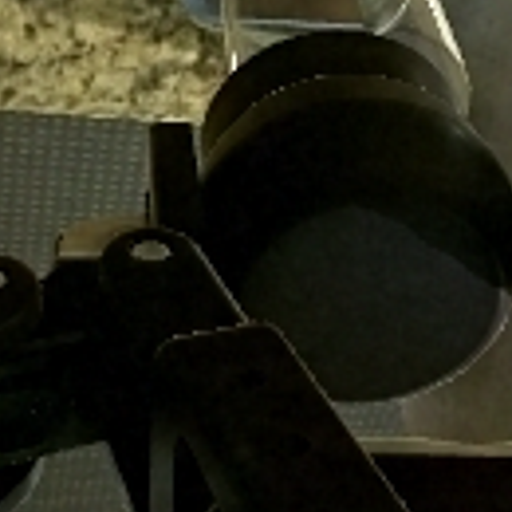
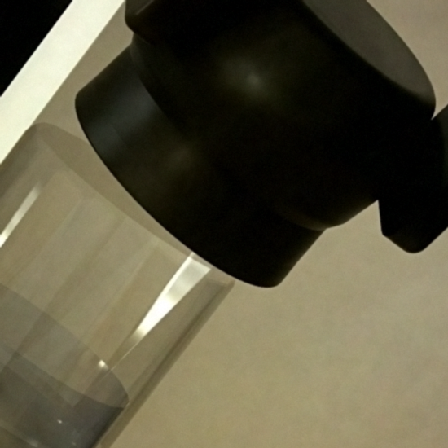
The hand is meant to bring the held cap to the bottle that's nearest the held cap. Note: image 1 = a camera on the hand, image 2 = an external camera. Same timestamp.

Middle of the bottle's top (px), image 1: x=354, y=119
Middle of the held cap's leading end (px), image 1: x=329, y=143
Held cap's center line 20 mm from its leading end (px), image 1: x=345, y=211
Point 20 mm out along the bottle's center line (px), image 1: x=374, y=199
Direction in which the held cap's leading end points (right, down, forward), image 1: [-0.01, -0.49, 0.87]
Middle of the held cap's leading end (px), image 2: x=179, y=188
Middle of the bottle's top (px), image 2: x=137, y=198
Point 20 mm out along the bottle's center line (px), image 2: x=207, y=105
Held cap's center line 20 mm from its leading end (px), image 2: x=257, y=106
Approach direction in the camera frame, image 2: [-0.61, 0.78, 0.12]
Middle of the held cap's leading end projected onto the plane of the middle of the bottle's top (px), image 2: x=160, y=212
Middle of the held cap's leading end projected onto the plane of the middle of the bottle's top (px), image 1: x=325, y=123
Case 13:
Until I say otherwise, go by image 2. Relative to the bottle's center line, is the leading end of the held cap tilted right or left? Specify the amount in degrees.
6 degrees left
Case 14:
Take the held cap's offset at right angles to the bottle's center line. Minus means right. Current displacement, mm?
-4.7 mm
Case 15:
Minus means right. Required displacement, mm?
4.7 mm
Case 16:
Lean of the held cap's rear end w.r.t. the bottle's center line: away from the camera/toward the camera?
Toward
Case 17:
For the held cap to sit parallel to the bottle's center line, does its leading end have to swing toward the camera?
Yes
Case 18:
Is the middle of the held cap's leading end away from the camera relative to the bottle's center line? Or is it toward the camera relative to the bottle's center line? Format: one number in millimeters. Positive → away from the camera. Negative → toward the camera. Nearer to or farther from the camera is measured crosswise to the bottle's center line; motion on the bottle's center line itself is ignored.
+2.8
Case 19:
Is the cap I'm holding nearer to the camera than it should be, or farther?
It's farther than it should be.
